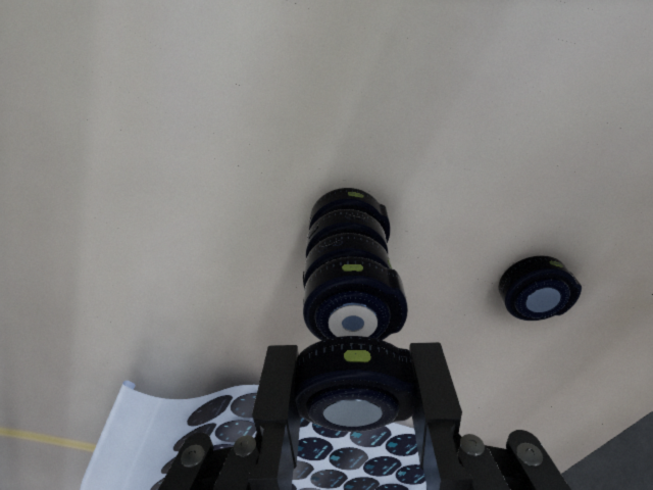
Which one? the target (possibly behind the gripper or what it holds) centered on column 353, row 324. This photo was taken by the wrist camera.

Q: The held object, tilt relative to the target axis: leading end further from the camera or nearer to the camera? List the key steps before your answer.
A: If it were straight, the held object would be seen about 52° from end-on
It's seen about 60° from end-on
Its rear end leans 60 - 52 = 8° further from the camera, so its leading end points nearer to the camera
Answer: Nearer
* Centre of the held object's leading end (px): (354, 367)
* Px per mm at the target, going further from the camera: 2.5
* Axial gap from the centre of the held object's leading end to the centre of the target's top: 16.0 mm
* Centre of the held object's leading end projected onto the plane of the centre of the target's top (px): (352, 321)
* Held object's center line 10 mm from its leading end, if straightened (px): (356, 401)
